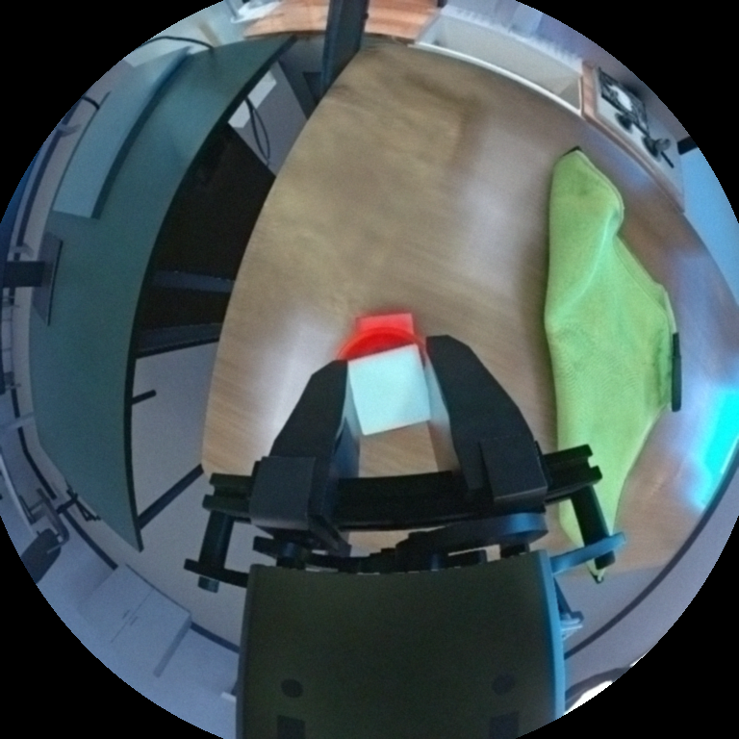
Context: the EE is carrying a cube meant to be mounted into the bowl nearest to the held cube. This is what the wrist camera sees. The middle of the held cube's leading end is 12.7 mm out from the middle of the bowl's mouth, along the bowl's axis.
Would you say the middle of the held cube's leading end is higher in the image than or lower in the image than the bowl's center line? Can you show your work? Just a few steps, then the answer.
Leading end at [390, 382], bowl at [385, 381]
Gap along the axis ≈ 12.7 mm
Pushed straight in, it lands at [390, 375]
Its miss has a component of 7.0 px up in the image
Scale that way ≈ 2.27 px/mm
Offset = 7.0 / 2.27 = 3.1 mm
Final answer: Higher
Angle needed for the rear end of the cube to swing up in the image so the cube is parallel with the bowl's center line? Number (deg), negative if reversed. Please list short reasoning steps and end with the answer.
Leading end at [390, 382]
20 mm back along its center line: [389, 390]
If it were straight, that would be at [389, 397]
The difference has a component of 7.1 px up in the image
At about 3.08 px/mm, that's 7.1 / 3.08 = 2.3 mm
Its rear end leans asin(2.3 / 20) = 7° that way, so its leading end points down in the image
Final answer: -7
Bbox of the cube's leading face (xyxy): [353, 344, 426, 418]
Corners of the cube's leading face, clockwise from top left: [353, 359], [411, 344], [426, 404], [369, 418]
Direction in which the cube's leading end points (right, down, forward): [0.08, -0.08, 0.99]
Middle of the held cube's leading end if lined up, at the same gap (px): [384, 389]
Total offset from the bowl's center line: 3.8 mm
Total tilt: 7°
